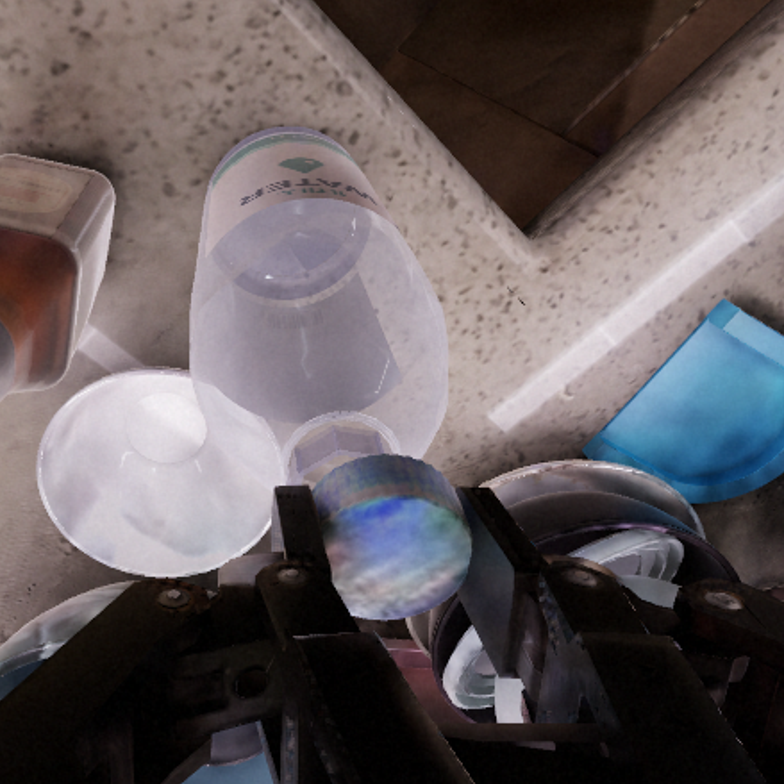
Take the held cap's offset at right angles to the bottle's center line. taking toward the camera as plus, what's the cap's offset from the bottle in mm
+3.9 mm
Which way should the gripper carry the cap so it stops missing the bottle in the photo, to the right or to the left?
It should carry it to the left.
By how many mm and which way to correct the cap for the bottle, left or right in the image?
5.6 mm left
